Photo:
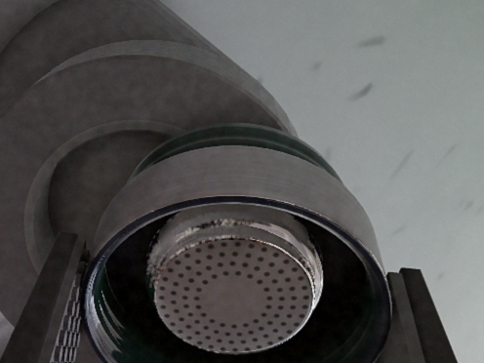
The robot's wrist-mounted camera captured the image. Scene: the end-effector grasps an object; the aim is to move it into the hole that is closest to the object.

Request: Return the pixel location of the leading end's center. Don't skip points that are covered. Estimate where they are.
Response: (233, 219)

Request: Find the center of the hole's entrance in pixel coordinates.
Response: (139, 233)

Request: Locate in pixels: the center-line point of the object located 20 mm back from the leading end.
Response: (233, 270)

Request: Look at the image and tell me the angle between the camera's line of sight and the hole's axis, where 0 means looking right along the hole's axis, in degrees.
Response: 25 deg

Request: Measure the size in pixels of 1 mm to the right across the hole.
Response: 3.5

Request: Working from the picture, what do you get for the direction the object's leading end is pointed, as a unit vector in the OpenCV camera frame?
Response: [0.08, -0.55, 0.83]

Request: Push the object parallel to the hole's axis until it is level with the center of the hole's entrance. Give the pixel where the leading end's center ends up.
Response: (233, 206)

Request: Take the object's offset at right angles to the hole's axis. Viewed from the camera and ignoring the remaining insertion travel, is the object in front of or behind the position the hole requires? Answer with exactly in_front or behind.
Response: in_front

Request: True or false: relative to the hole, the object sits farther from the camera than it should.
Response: False

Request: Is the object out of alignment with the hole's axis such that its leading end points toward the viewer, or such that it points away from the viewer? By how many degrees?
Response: toward, 14 deg
